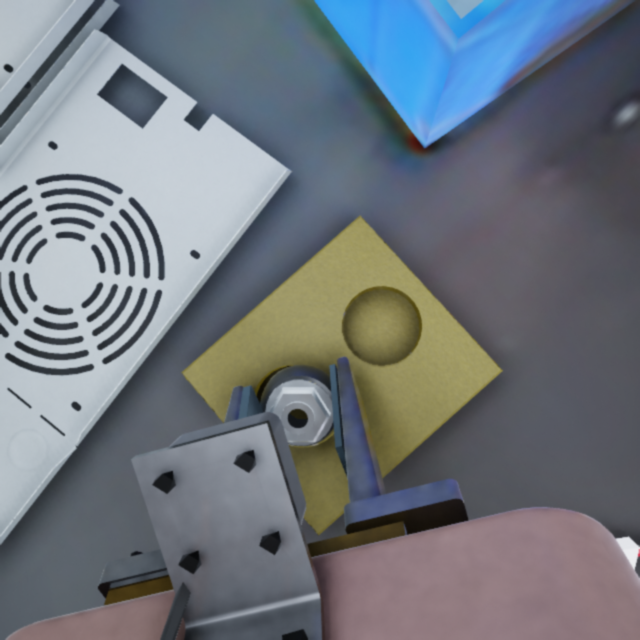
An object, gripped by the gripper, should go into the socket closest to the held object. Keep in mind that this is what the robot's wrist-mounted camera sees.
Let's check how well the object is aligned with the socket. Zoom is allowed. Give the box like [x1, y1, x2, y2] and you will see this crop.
[200, 280, 410, 490]
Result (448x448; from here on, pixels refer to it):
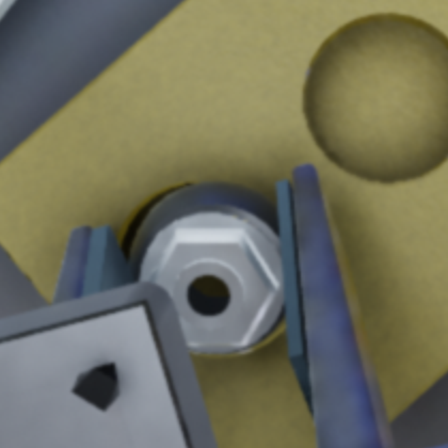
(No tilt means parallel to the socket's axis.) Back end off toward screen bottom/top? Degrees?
Toward screen bottom, 15.7°
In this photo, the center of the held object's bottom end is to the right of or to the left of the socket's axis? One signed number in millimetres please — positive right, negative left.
+4.9
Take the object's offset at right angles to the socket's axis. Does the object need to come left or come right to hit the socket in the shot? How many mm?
Left, 4.9 mm
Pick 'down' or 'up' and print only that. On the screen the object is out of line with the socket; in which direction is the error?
up
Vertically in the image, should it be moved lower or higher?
Lower
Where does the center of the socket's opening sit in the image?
[195, 267]
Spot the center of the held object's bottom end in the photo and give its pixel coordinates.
[218, 265]
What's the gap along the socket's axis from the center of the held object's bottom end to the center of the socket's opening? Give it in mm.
Hard to tell when looking along the axis: probably 0 to 23 mm. A look from the side would help.
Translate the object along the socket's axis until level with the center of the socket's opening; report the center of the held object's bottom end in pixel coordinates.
[223, 262]
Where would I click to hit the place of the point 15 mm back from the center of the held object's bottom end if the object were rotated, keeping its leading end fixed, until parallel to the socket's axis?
[211, 269]
